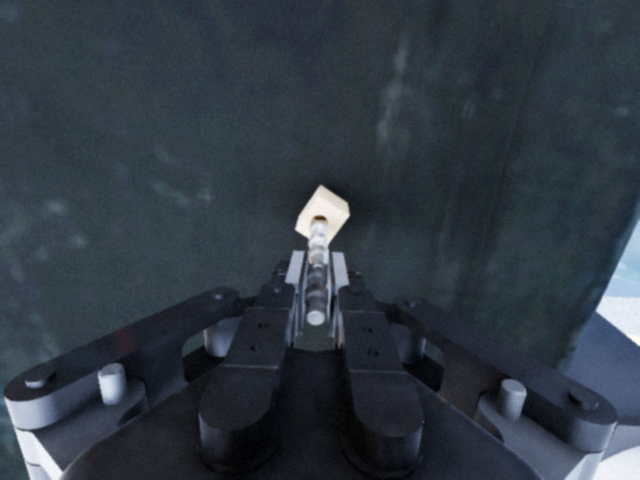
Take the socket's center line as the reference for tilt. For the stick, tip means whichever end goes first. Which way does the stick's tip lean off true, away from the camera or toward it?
Toward
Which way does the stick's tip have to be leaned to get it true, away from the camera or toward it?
Away
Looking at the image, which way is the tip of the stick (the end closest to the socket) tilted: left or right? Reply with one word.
left
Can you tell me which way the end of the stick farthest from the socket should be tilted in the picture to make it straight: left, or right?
Left
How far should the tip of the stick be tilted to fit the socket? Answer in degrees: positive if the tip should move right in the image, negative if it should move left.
+2°
